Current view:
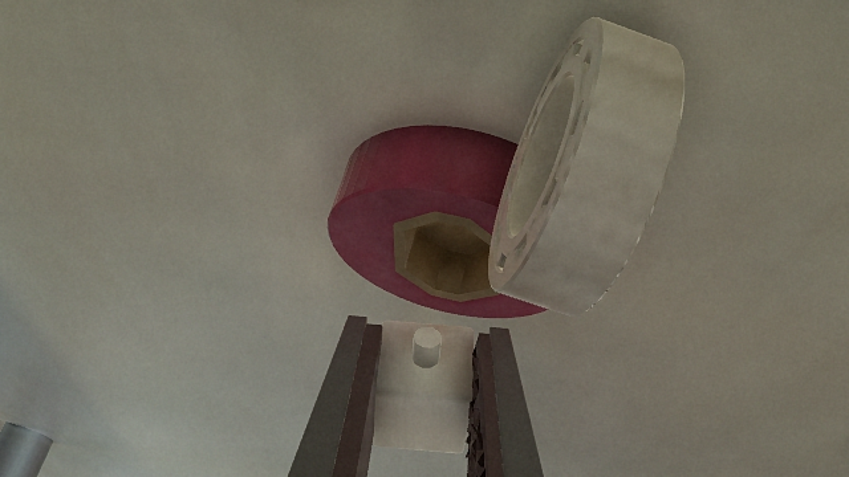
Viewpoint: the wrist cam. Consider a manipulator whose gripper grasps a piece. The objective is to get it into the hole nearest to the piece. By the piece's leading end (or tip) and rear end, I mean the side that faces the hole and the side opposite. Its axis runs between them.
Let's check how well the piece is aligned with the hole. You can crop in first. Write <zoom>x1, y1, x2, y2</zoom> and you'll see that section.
<zoom>300, 110, 650, 460</zoom>
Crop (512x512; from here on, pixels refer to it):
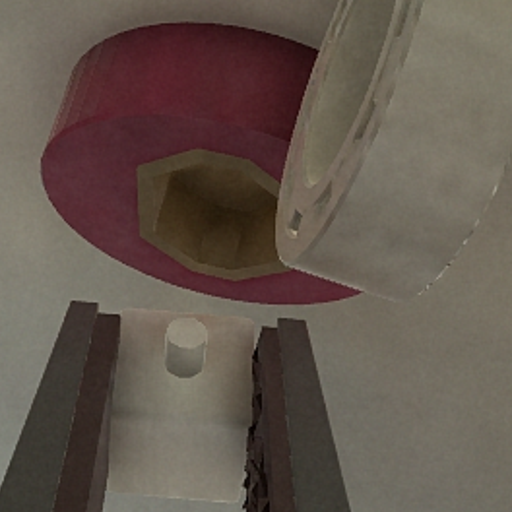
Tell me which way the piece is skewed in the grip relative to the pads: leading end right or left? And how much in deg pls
0°
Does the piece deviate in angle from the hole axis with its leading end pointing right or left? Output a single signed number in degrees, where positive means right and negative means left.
-8
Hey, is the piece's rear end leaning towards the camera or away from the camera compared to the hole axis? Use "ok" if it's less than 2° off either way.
towards
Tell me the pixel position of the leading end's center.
[183, 352]
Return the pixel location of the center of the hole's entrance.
[217, 220]
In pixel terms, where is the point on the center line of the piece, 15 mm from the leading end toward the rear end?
[176, 446]
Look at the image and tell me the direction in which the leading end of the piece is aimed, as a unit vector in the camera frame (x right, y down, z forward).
[0.06, -0.67, 0.74]
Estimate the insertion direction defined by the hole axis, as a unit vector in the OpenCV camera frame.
[0.24, -0.85, 0.48]
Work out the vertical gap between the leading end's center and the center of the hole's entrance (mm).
20.4 mm
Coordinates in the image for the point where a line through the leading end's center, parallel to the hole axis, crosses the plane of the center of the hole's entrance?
[218, 220]
